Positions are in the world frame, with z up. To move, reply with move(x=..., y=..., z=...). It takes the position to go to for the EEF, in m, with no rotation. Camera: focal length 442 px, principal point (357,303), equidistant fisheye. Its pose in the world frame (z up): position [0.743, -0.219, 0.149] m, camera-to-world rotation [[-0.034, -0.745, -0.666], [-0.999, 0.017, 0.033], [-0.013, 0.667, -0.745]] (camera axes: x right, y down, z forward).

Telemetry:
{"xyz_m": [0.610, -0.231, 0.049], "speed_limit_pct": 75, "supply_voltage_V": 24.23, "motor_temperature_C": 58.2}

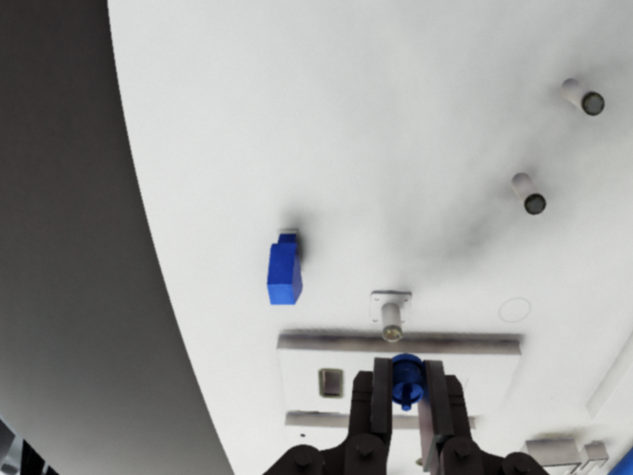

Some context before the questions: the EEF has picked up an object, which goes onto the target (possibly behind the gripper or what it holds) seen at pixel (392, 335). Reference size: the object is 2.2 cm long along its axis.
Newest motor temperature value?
58.2 C

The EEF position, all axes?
[0.610, -0.231, 0.049]

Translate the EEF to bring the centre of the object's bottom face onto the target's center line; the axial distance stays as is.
move(x=0.613, y=-0.226, z=0.049)
